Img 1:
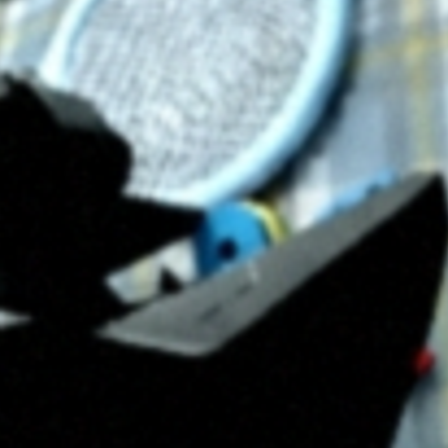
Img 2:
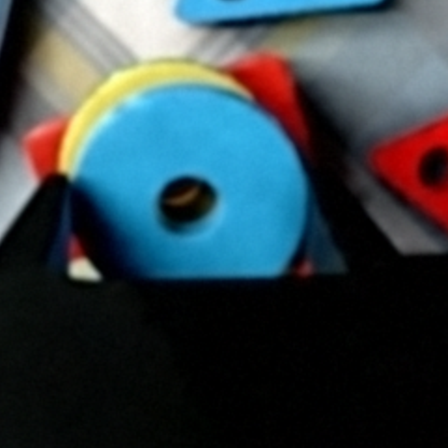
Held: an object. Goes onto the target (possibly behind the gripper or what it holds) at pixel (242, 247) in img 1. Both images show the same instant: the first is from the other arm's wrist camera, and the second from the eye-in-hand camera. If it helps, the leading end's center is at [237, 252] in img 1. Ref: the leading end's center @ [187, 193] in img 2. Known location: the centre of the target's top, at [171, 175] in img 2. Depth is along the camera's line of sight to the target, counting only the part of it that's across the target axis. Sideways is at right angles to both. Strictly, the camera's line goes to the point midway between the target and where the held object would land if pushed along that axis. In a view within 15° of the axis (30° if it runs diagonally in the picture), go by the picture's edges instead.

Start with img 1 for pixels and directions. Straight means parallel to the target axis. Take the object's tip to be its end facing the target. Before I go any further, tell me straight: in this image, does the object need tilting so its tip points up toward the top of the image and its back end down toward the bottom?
No
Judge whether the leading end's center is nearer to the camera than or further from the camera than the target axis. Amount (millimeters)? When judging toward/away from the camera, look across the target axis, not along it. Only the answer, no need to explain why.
2.4 mm nearer
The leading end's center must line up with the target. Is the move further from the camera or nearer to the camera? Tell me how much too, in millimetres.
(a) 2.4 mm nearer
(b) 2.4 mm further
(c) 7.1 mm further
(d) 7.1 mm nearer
b
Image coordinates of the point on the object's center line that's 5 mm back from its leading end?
[231, 251]
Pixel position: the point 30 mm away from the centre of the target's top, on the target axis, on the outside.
[209, 229]
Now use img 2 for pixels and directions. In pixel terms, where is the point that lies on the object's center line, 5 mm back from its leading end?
[188, 202]
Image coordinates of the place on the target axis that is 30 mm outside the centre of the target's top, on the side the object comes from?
[172, 206]
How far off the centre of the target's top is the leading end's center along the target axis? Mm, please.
5.5 mm
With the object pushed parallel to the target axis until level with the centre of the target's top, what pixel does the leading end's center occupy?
[187, 187]
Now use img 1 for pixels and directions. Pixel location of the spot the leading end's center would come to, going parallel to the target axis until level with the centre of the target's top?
[243, 255]
